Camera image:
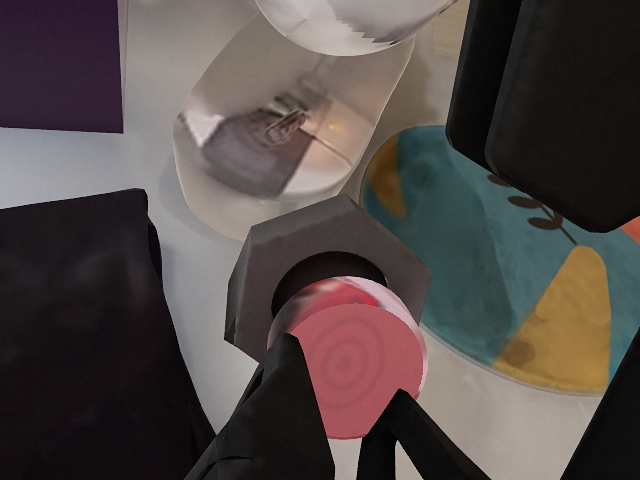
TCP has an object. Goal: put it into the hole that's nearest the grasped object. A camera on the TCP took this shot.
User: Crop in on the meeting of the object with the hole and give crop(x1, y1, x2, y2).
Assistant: crop(210, 180, 480, 450)
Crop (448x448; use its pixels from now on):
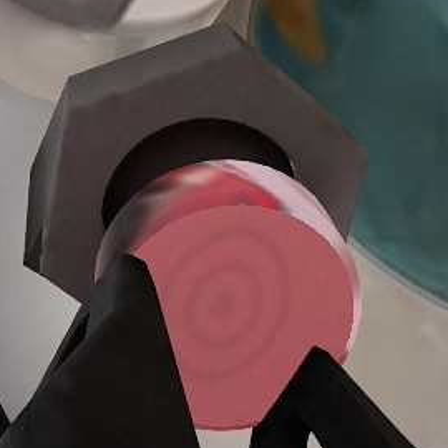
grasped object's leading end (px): (218, 271)
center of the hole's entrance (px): (204, 215)
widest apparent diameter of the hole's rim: 206 px
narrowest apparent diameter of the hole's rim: 187 px
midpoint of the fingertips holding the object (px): (203, 314)
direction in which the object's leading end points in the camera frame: [-0.10, -0.29, 0.95]
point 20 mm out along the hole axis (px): (215, 253)
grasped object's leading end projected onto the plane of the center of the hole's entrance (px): (194, 192)
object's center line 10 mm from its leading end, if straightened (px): (225, 296)

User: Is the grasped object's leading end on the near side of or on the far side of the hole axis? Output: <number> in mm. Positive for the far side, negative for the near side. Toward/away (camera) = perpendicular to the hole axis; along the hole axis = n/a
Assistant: -6

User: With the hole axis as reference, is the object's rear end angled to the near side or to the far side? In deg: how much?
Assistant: 0°
